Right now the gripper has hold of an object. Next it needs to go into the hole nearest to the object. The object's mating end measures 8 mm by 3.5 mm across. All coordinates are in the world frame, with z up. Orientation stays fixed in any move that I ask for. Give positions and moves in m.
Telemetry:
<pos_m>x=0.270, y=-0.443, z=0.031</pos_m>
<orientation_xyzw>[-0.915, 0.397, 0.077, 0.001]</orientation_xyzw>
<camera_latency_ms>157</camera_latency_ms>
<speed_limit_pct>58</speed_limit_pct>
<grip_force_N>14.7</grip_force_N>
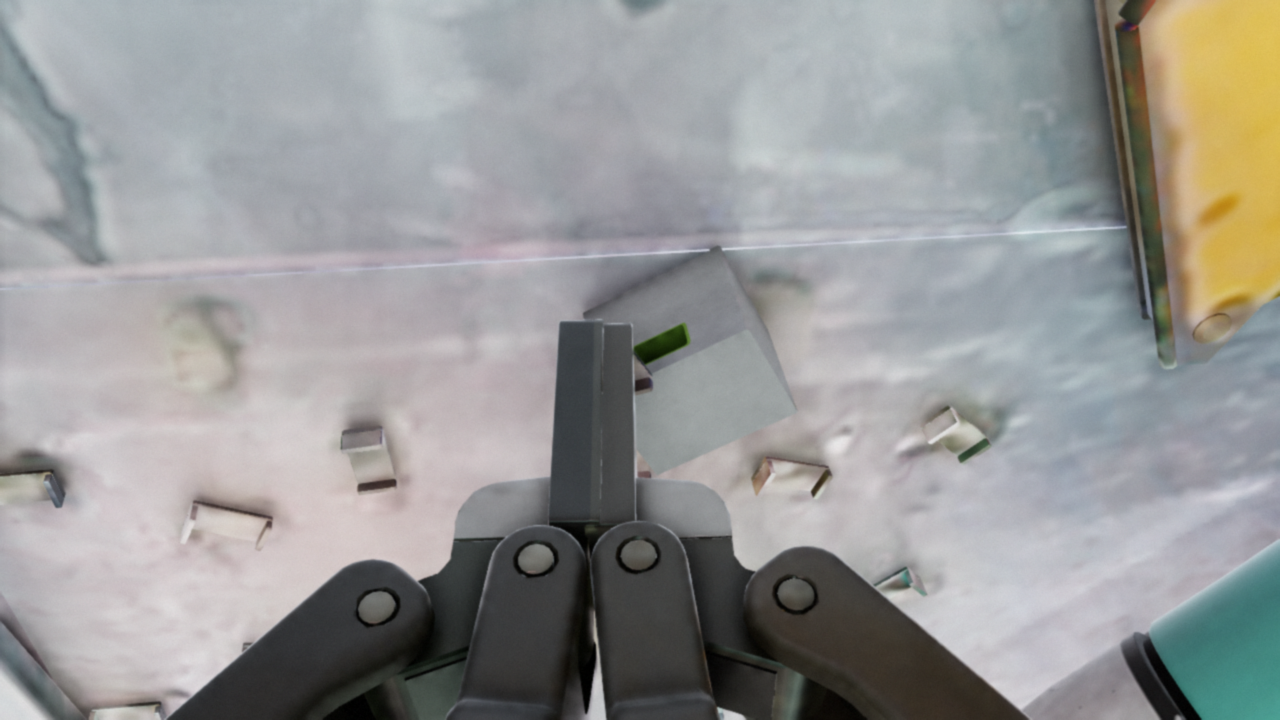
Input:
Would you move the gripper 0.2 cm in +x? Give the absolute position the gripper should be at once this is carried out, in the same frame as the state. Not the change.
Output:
x=0.272, y=-0.443, z=0.031
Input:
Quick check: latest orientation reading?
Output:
[-0.915, 0.397, 0.077, 0.001]
